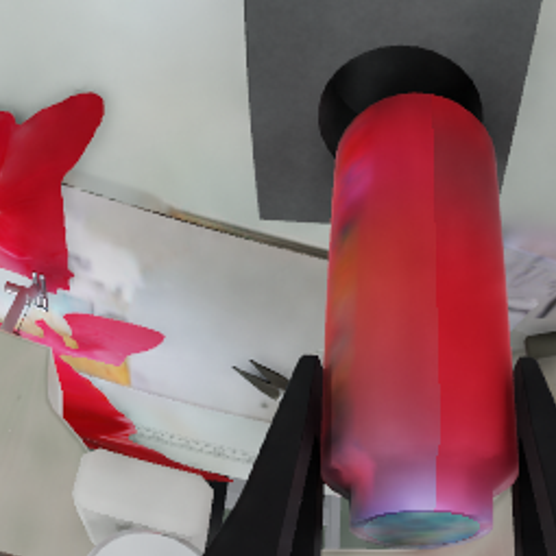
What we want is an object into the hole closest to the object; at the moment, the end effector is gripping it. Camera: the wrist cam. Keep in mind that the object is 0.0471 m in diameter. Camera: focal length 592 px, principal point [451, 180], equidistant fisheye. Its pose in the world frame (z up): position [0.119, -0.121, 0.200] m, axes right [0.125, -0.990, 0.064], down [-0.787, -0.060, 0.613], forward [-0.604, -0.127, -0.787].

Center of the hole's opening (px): [400, 120]
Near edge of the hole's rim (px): [399, 45]
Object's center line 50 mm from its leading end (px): [416, 281]
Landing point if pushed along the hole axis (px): [415, 151]
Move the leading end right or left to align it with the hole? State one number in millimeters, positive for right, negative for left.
-4.4
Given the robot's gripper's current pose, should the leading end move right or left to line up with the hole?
Left
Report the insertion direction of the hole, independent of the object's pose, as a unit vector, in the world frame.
[0.00, 0.00, -1.00]
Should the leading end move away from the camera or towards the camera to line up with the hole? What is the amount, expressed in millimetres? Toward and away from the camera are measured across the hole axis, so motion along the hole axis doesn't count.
Towards, 10.9 mm
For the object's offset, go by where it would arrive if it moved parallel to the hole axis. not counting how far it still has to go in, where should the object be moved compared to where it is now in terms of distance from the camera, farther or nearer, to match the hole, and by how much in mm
nearer, 10.9 mm
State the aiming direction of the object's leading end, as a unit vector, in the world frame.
[0.01, -0.01, -1.00]
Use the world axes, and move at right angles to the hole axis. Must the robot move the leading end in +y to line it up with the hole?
Yes
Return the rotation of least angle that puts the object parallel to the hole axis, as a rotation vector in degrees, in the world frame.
[1, 0, 0]
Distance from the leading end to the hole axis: 11.8 mm
